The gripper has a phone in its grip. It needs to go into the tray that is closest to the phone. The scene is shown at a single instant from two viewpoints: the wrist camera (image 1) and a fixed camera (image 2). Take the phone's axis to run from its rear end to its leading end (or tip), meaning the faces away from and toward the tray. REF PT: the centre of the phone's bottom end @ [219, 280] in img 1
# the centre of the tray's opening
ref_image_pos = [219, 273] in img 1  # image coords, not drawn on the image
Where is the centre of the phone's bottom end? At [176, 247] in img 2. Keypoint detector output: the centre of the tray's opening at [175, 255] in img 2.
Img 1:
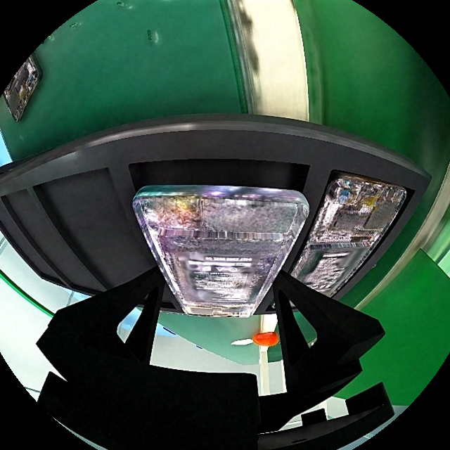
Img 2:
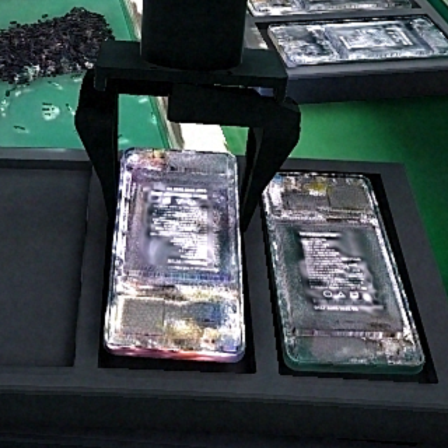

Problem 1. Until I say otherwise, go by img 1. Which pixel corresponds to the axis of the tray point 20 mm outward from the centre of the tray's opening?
[218, 296]
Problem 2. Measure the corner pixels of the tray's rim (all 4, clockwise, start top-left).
[128, 163], [308, 163], [255, 311], [185, 310]
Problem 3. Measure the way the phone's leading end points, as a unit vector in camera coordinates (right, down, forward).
[0.01, -0.72, 0.69]
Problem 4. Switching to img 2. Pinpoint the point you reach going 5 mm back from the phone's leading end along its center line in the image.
[176, 241]
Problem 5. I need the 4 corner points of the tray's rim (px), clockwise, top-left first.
[111, 162], [236, 168], [258, 375], [95, 367]
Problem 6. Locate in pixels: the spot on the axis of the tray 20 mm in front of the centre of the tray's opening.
[177, 229]
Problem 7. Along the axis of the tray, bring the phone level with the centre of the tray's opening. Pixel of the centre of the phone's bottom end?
[175, 255]
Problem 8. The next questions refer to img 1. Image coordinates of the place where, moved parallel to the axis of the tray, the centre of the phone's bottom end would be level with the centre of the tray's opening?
[219, 273]
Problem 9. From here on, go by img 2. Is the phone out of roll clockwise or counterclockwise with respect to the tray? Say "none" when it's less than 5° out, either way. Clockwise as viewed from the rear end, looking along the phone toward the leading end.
none
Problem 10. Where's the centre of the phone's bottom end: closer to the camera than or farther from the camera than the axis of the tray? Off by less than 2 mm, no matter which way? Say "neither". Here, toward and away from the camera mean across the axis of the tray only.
neither
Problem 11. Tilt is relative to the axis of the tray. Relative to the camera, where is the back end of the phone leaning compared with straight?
Toward the camera
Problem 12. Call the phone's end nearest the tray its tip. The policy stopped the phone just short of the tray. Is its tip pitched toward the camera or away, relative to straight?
Its tip is pitched away from the camera.
